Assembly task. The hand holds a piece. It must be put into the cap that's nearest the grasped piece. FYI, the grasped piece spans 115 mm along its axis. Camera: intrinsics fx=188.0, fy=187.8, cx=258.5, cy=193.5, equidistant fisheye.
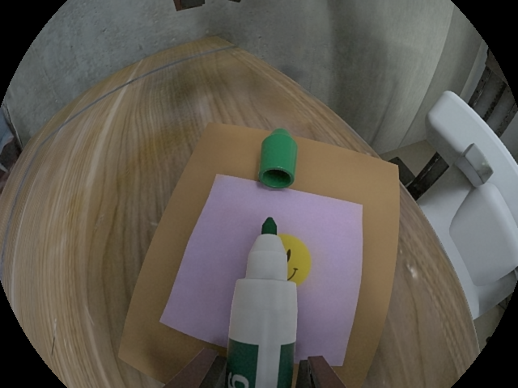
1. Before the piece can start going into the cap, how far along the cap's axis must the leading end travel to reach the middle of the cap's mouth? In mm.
22.5 mm

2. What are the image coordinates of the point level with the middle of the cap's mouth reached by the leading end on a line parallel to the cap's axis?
[276, 165]

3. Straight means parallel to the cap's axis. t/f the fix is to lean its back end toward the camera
false

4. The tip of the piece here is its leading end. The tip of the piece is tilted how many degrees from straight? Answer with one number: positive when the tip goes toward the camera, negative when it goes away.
-3°

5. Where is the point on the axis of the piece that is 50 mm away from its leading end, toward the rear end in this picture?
[258, 377]

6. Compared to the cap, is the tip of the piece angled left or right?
Left.

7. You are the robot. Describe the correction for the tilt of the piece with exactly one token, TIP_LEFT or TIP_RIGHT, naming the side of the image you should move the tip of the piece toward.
TIP_RIGHT

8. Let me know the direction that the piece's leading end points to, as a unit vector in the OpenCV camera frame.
[0.07, -0.83, 0.56]

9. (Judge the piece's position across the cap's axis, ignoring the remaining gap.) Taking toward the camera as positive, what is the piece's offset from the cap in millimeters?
9.1 mm

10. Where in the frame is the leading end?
[269, 217]

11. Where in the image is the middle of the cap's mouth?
[276, 178]

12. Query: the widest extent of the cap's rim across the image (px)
29 px

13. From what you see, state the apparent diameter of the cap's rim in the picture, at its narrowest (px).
17 px

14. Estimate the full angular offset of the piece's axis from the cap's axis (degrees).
5°
